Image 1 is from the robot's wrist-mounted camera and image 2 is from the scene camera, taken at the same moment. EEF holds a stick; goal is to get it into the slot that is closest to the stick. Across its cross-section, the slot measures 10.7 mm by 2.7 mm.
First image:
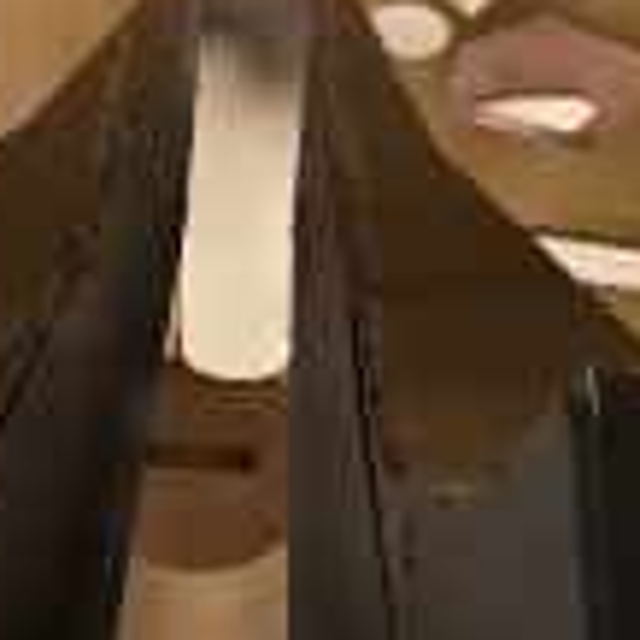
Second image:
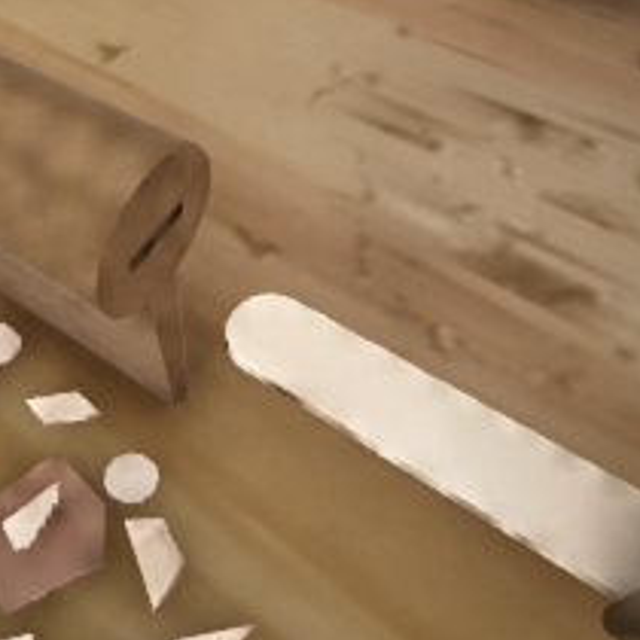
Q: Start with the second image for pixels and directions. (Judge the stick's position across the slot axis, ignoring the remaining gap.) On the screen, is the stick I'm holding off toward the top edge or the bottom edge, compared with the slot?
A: bottom

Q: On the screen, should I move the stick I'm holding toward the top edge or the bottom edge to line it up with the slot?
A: top

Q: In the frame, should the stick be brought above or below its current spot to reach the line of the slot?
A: Above
